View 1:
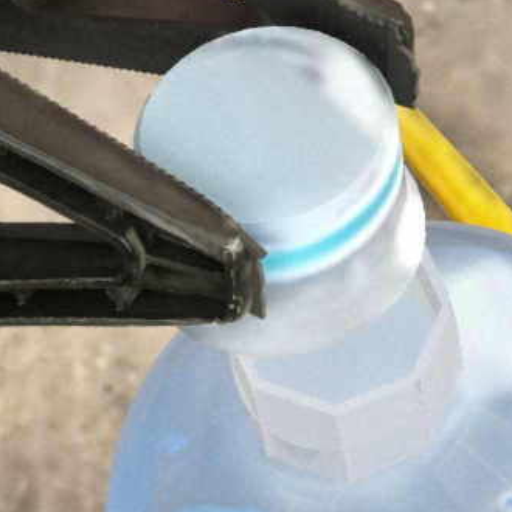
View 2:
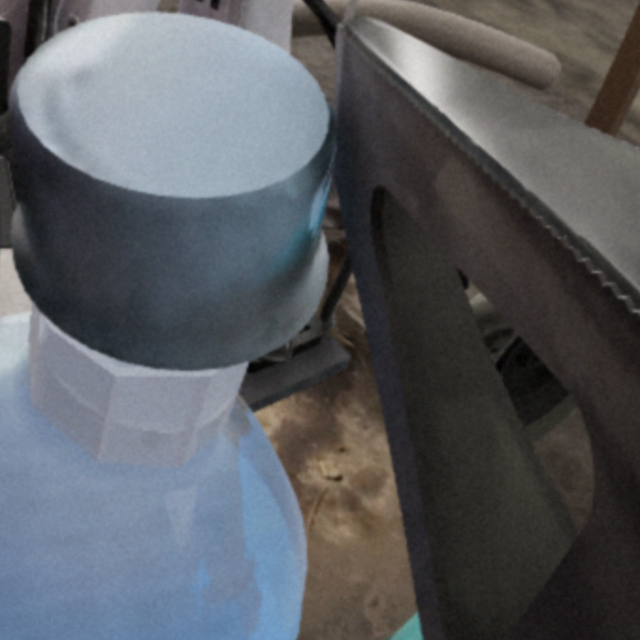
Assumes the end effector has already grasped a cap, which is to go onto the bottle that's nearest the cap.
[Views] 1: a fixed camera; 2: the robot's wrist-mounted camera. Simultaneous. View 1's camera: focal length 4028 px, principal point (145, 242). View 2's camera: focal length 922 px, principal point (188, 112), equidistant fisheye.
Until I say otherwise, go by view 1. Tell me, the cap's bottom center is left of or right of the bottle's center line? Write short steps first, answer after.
Bottom at (283, 240), bottle at (334, 310)
Gap along the axis ≈ 12.7 mm
Pushed straight on, it lands at (292, 287)
Its miss has a component of 36.8 px left
Scale that way ≈ 8.23 px/mm
Offset = 36.8 / 8.23 = 4.5 mm
=> Left
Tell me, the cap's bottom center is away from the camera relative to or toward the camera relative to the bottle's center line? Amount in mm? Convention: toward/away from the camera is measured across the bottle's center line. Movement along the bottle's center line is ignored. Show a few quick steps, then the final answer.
View 1: bottom at (283, 240), bottle at (334, 310)
View 2: bottom at (169, 247), bottle at (151, 291)
Let g be the gap along the axis, d the offset away from view 1's camera, and s the offset to the right in view 1
s ≈ -4.5 mm
In view 1 it looks 9.3 mm out along the axis: 0.45 g + 0.89 d + 0.01 s = 9.3
In view 2 it looks 5.1 mm out along the axis: 0.73 g - 0.52 d + 0.45 s = 5.1
Solving: g = 12.7 mm, d = 4.1 mm
=> Away, 4.1 mm
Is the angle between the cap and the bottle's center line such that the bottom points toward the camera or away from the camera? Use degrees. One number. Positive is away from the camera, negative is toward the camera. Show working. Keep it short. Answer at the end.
If it were straight, the cap would be seen about 28° from end-on
It's seen about 36° from end-on
Its tail end leans 36 - 28 = 8° away from the camera, so its bottom points toward the camera
=> -8
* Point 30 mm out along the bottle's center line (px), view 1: (313, 194)
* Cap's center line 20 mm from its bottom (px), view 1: (264, 140)
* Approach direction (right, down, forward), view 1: [0.12, 0.46, 0.88]
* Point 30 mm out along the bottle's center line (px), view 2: (202, 82)
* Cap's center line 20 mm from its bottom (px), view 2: (186, 98)
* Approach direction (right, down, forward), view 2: [-0.20, 0.82, 0.53]
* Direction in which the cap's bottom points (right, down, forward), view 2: [-0.09, 0.79, 0.61]
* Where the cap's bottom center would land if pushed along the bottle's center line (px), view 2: (149, 327)
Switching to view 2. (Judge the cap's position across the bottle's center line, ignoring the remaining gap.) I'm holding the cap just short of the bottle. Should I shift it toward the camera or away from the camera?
I should shift it away from the camera.
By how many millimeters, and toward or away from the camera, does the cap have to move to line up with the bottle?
6.0 mm away from the camera.
